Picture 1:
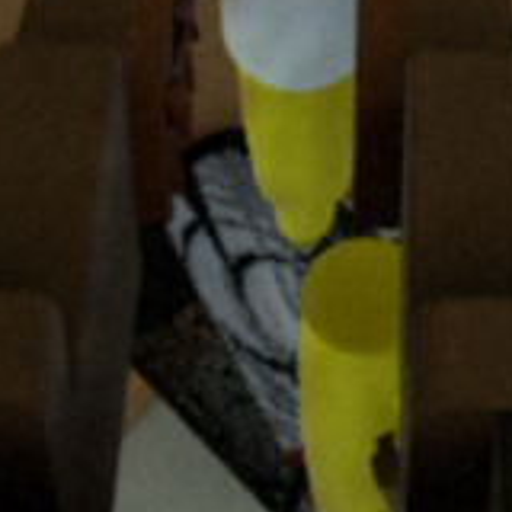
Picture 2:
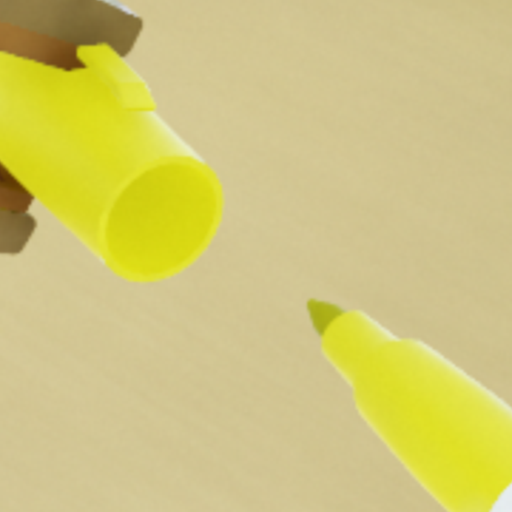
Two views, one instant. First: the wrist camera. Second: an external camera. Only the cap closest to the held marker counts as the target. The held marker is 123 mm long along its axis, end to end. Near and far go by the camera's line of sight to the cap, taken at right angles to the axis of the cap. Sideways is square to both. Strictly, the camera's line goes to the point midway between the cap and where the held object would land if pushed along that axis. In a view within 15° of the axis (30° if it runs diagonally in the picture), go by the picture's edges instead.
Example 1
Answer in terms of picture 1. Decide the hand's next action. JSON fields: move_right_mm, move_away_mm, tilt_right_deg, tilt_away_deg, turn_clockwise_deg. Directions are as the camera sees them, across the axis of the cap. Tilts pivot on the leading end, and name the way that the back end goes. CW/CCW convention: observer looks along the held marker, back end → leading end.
{"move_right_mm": 6.0, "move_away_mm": 3.4, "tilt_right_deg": 0, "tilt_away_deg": 0, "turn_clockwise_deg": 0}
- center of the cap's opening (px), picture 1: (366, 296)
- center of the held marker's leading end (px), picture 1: (305, 248)
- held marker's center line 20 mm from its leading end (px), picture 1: (302, 136)
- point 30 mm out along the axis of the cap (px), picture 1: (372, 138)
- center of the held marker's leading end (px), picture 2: (311, 303)
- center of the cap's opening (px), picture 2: (161, 219)
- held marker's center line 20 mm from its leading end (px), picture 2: (432, 416)
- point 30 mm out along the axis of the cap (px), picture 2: (329, 382)
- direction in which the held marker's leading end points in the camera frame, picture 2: [-0.54, -0.52, 0.66]
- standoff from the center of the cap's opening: 16.0 mm
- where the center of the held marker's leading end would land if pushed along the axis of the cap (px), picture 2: (223, 221)
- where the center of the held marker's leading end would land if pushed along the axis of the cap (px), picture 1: (305, 327)
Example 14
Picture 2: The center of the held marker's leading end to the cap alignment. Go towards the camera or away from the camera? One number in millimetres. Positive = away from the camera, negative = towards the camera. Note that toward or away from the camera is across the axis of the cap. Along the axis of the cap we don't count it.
-5.7
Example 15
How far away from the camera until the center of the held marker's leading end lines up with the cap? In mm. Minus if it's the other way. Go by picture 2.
-5.7
